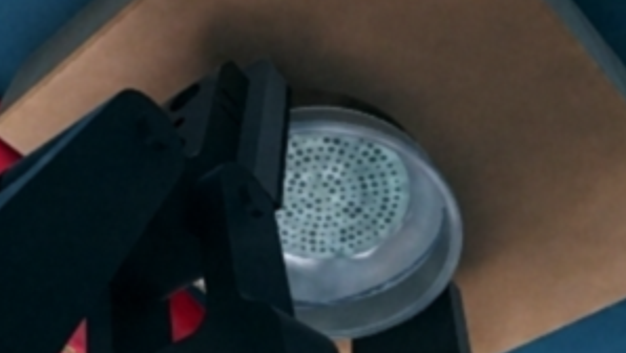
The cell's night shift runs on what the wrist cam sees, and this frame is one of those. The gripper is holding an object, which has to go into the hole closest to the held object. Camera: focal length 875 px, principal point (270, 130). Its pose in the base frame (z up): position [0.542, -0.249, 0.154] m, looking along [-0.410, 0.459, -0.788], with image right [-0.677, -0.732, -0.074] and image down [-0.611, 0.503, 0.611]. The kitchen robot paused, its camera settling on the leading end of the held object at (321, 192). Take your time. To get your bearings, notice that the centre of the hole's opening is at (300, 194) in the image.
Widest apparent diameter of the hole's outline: 260 px
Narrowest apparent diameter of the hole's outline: 194 px
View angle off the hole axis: 42 deg
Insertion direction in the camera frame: [0.07, -0.61, 0.79]
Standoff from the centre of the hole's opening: 2.0 mm
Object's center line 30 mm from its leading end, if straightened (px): (316, 310)
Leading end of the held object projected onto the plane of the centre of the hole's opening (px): (321, 185)
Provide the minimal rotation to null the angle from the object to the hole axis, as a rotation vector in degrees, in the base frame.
[-3, -3, 0]
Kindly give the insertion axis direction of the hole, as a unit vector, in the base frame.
[0.00, 0.00, -1.00]
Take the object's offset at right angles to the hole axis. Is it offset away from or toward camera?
Toward
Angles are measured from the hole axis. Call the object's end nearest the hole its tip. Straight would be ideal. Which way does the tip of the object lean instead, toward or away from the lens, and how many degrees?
Away from the lens, 4°
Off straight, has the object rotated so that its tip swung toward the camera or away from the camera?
Away from the camera
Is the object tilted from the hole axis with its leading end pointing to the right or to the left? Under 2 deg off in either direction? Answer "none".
none
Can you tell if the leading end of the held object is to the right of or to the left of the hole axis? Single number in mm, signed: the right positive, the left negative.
4.1
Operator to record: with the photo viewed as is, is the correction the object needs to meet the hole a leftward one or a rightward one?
Leftward
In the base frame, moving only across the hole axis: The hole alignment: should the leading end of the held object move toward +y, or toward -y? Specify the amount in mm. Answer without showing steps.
+y, 4.8 mm
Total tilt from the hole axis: 4 deg
